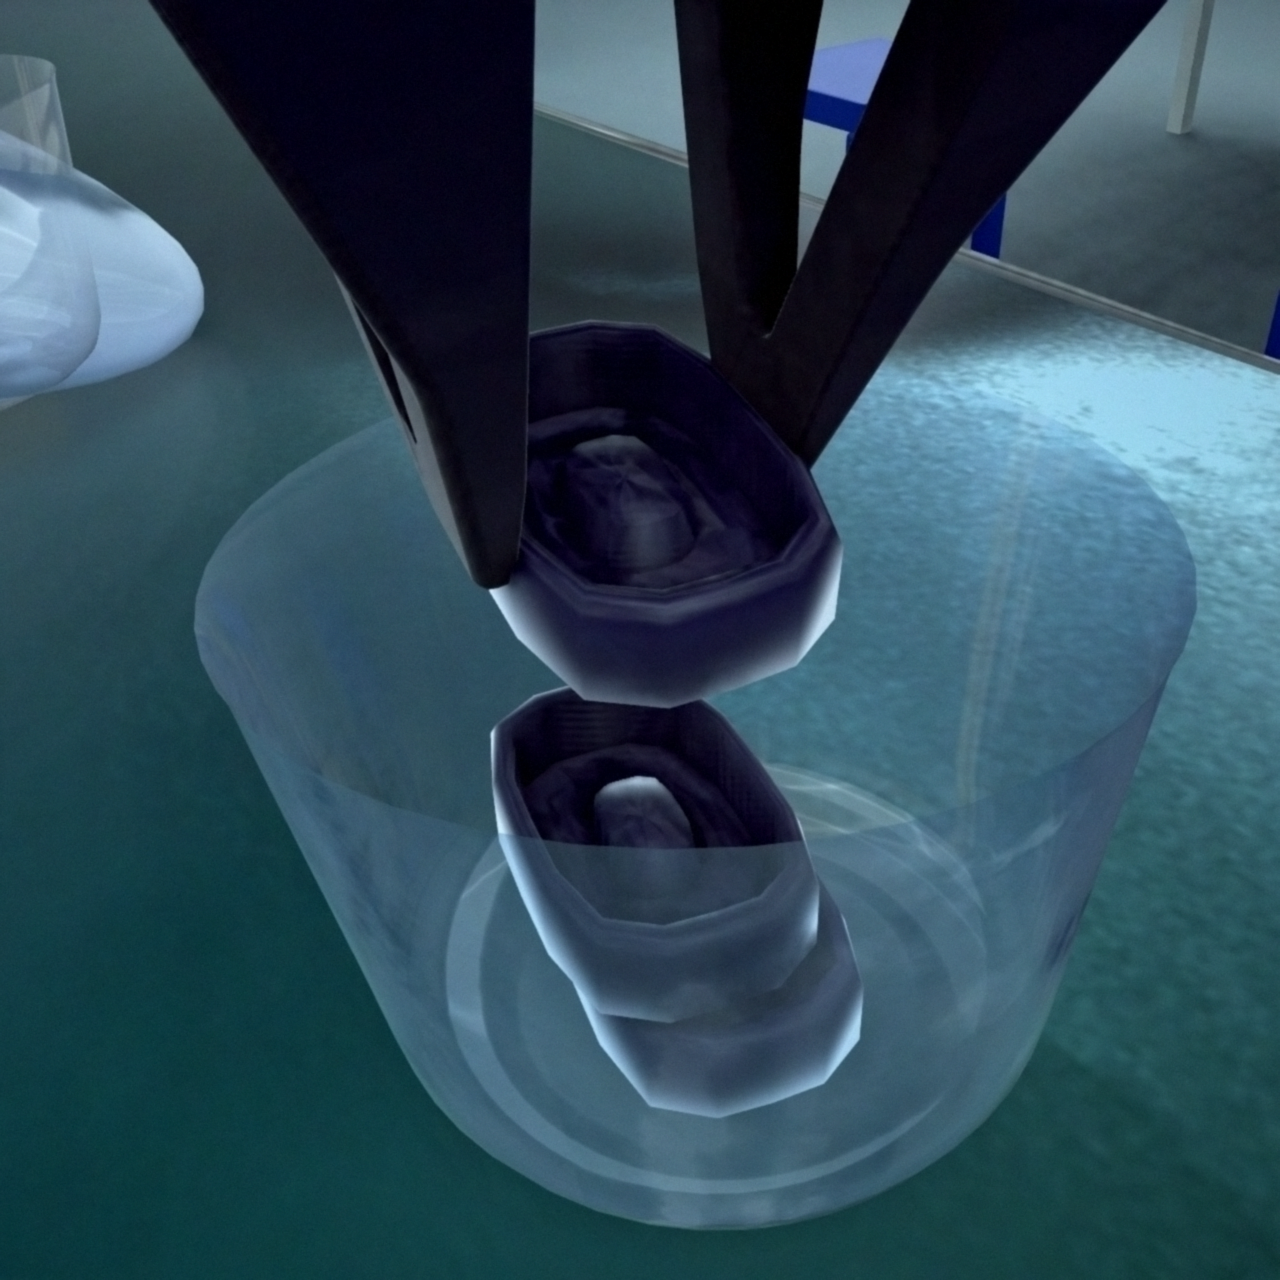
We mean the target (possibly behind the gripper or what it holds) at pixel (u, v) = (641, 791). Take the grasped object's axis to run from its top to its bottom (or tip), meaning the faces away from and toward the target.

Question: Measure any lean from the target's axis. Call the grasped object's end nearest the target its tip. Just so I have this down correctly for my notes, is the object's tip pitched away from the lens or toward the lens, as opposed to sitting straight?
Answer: Away
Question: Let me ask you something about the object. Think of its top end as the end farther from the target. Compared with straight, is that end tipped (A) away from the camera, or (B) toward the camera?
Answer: B
